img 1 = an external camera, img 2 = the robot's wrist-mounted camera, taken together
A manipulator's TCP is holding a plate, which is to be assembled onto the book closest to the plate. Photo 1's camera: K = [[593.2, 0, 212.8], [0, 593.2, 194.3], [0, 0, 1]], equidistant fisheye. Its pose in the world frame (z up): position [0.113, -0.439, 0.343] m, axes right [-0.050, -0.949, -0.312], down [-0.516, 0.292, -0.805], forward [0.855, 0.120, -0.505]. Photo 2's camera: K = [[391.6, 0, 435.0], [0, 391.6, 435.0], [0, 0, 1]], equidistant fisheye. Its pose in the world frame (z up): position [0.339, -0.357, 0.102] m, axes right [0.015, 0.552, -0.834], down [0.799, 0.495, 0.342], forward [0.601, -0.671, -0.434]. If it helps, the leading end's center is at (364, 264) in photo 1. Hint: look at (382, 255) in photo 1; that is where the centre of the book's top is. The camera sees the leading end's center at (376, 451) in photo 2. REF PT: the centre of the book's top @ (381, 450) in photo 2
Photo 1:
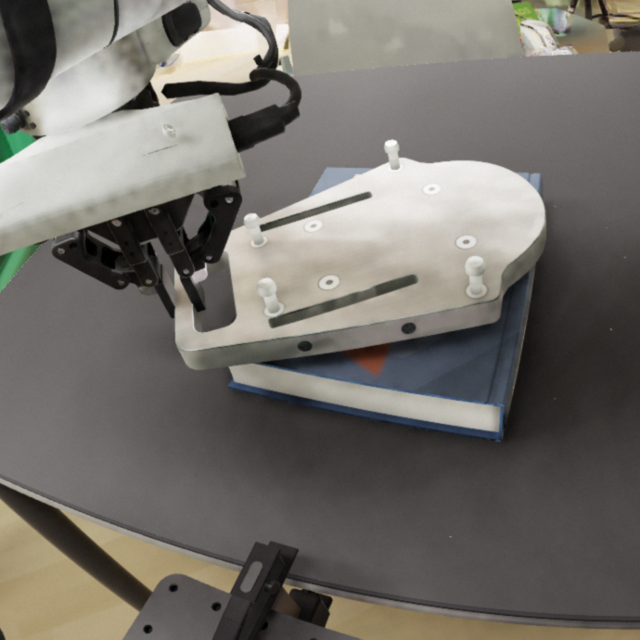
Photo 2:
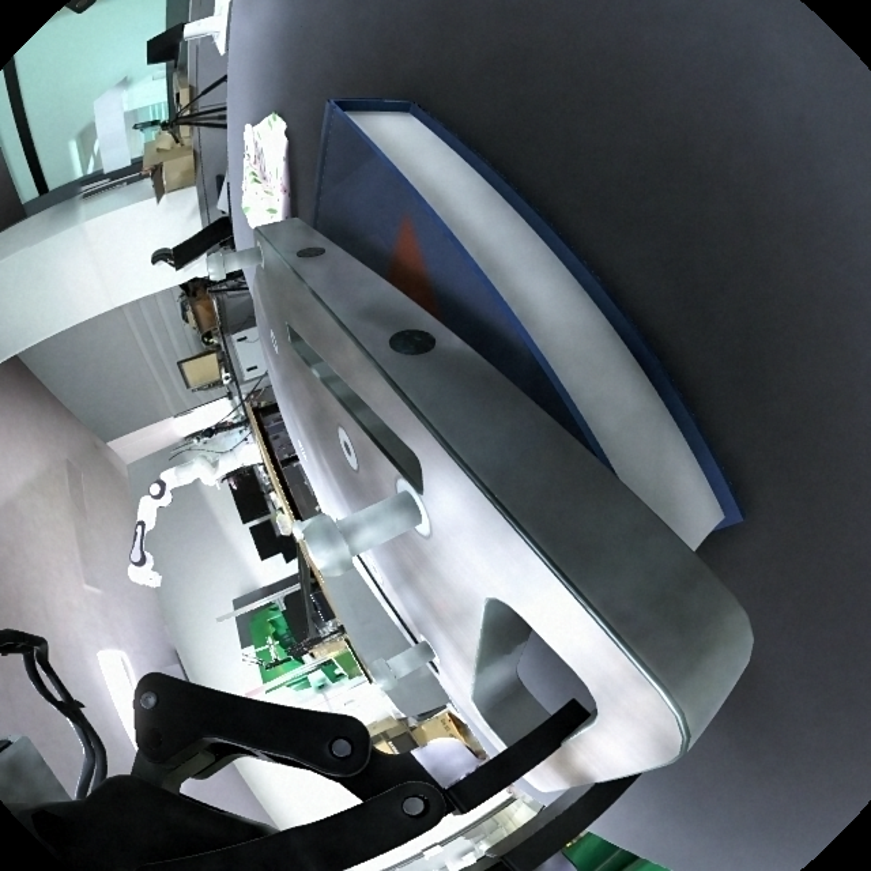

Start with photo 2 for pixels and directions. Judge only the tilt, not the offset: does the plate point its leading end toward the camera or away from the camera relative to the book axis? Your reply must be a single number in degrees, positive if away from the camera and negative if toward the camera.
-1
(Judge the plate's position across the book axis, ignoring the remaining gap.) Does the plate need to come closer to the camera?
No.
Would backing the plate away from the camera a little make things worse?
No
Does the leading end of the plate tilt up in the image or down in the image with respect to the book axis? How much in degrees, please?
0°
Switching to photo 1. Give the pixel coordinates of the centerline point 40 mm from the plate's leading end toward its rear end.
(355, 221)
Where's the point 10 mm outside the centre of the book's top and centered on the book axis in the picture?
(380, 245)
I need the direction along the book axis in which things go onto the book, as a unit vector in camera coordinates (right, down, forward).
[0.31, 0.81, 0.50]
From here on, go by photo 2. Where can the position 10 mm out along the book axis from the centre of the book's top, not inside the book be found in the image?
(363, 457)
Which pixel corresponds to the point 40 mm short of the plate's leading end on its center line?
(288, 487)
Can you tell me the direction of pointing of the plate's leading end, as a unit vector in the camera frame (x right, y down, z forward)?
[0.83, -0.35, 0.42]
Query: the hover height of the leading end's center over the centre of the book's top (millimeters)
9.6 mm
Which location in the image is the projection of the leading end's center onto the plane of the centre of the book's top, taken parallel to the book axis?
(395, 443)
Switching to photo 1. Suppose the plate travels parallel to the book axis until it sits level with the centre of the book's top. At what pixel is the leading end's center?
(366, 273)
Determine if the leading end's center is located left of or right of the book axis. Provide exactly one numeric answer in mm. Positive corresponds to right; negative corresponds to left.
-14.1
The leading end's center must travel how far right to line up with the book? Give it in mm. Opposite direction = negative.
14.1
